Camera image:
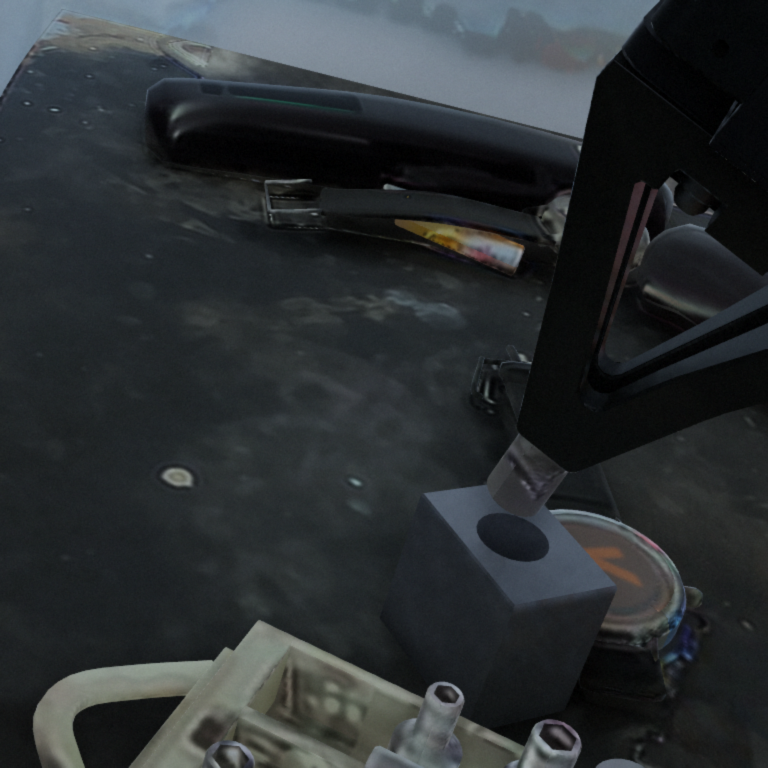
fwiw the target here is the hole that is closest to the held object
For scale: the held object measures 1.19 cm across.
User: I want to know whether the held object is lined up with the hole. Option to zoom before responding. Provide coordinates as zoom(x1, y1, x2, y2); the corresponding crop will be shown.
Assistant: zoom(390, 380, 600, 590)
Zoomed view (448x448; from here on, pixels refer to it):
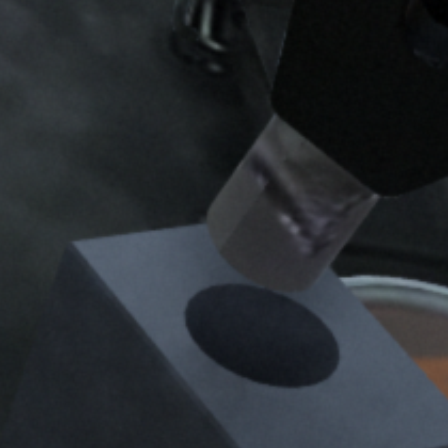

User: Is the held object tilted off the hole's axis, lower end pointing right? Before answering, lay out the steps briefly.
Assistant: Lower end at (261, 247)
10 mm back along its center line: (315, 172)
If it were straight, that would be at (293, 160)
The difference has a component of 24.4 px right
At about 11.09 px/mm, that's 24.4 / 11.09 = 2.2 mm
Its upper end leans asin(2.2 / 10) = 13° that way, so its lower end points left
Final answer: No

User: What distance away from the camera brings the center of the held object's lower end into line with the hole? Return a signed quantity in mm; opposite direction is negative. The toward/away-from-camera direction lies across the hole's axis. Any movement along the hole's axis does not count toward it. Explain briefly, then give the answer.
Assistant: Lower end at (261, 247), hole at (262, 334)
Gap along the axis ≈ 5.4 mm
Pushed straight in, it lands at (244, 292)
Its miss has a component of 32.7 px away from the camera
Scale that way ≈ 6.07 px/mm
Offset = 32.7 / 6.07 = 5.4 mm
Final answer: -5.4
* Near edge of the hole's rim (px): (246, 378)
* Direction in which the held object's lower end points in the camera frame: [-0.45, 0.72, 0.53]
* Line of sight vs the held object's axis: 57°
